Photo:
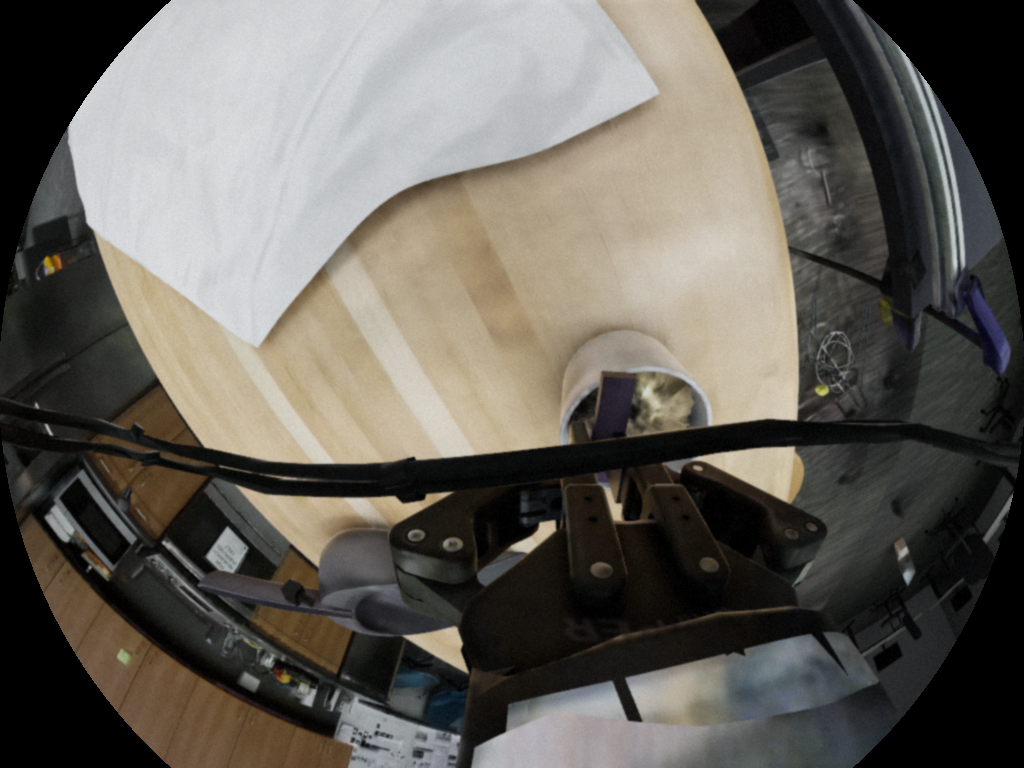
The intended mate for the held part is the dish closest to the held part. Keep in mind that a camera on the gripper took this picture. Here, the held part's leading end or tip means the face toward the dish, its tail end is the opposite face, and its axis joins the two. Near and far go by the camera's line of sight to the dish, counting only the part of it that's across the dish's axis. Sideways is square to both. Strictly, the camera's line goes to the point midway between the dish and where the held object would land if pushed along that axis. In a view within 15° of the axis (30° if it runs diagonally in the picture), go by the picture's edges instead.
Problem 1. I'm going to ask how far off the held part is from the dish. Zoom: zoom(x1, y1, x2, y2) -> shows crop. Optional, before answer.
zoom(480, 210, 890, 620)
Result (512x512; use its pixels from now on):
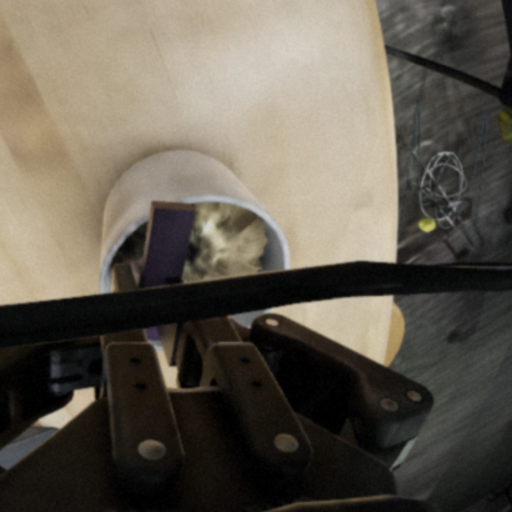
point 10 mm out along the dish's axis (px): (203, 300)

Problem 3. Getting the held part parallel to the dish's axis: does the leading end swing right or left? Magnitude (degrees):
right, 3°

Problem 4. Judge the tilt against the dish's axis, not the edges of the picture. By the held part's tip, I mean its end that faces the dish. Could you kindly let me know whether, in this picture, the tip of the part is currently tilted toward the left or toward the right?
The tip is tilted toward the left.

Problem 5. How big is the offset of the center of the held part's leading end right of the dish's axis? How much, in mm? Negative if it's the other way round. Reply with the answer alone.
-13.1

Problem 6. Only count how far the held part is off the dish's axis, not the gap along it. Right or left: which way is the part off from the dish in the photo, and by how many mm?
Left, 13.1 mm
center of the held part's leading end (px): (159, 270)

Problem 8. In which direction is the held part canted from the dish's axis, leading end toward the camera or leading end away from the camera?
away

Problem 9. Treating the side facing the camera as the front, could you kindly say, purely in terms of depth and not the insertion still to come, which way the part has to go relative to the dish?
Toward the back
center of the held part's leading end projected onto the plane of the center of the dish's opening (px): (154, 251)
